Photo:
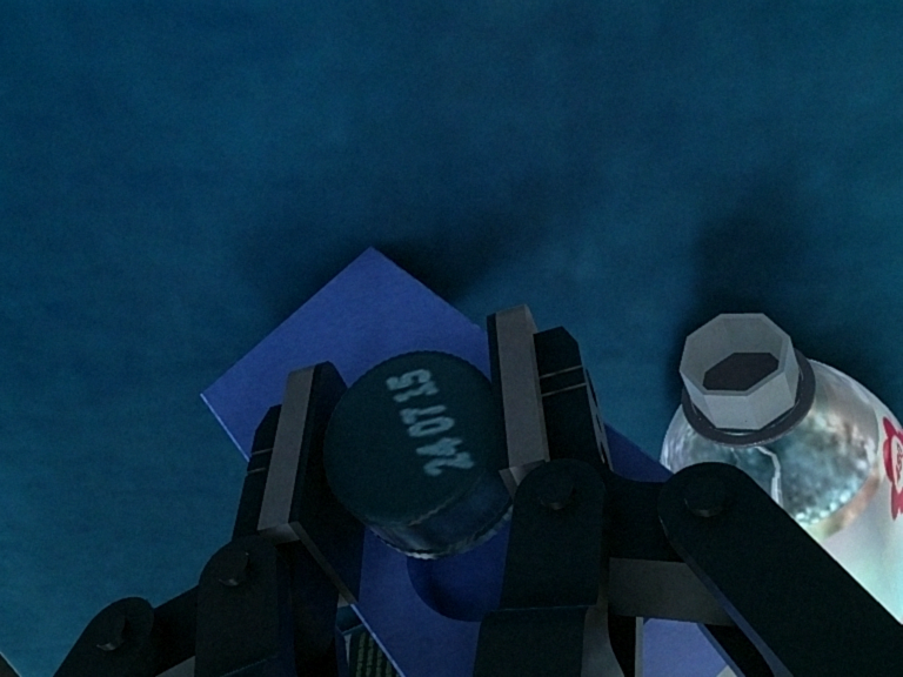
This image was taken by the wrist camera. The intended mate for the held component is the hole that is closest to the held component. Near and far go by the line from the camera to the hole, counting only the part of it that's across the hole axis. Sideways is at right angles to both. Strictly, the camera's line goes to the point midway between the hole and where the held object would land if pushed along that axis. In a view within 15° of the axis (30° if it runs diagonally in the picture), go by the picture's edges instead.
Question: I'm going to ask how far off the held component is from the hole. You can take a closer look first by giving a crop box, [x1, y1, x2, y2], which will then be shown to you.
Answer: [260, 277, 660, 677]
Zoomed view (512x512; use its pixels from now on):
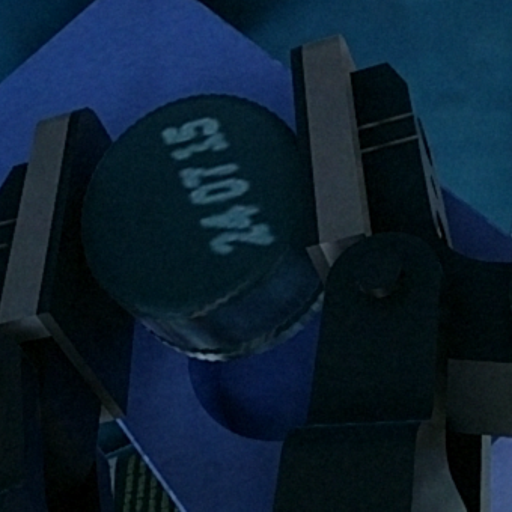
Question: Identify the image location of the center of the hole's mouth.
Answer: (297,322)
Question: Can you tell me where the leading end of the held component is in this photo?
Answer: (234,247)
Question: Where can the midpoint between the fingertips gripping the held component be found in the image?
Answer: (212,154)
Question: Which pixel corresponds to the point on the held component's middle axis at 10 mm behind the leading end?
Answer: (210,219)
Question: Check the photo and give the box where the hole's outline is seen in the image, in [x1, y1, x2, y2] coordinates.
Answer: [188, 217, 415, 440]
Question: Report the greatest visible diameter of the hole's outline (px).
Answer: 251 px
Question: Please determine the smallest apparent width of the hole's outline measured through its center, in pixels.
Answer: 196 px
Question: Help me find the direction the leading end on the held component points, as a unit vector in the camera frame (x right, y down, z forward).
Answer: [0.30, 0.47, 0.83]
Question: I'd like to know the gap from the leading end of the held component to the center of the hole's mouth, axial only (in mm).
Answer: 13 mm
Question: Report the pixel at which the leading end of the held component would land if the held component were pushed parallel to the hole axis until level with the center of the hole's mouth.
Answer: (274,295)
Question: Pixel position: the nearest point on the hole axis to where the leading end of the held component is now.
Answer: (257,274)
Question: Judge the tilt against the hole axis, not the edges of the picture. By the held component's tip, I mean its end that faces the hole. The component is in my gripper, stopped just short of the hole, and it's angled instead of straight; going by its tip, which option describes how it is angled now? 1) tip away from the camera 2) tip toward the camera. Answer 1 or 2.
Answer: 1
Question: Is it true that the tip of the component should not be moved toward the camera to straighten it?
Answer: No
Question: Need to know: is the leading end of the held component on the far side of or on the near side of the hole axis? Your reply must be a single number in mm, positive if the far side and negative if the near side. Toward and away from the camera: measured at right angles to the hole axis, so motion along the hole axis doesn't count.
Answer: 6
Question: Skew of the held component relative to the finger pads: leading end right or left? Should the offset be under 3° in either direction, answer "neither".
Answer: neither
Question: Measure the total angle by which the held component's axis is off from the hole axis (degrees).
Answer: 15°
